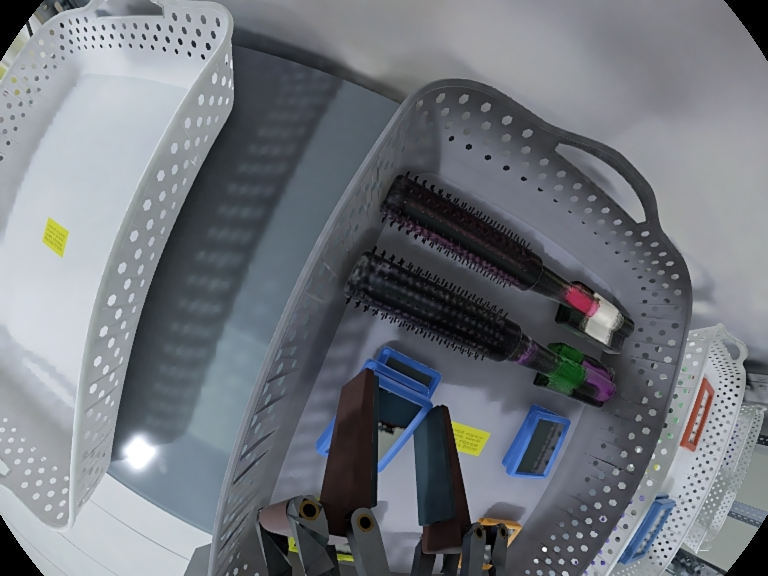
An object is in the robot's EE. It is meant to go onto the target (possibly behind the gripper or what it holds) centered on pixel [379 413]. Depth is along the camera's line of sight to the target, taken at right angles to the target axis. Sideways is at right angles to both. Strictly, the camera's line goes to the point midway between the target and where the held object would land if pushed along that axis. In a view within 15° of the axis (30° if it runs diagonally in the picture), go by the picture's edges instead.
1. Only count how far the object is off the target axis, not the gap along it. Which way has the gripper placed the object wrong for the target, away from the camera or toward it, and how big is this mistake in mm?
Toward the camera, 3.2 mm.
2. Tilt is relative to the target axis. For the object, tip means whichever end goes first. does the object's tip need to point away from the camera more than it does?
yes
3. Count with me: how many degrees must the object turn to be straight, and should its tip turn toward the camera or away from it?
16 degrees, away from the camera.
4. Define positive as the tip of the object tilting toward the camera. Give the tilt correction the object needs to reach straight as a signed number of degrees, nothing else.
-16
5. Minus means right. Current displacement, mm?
5.3 mm
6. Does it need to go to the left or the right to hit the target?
right
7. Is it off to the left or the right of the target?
left
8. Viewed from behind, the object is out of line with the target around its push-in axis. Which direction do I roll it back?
Counterclockwise
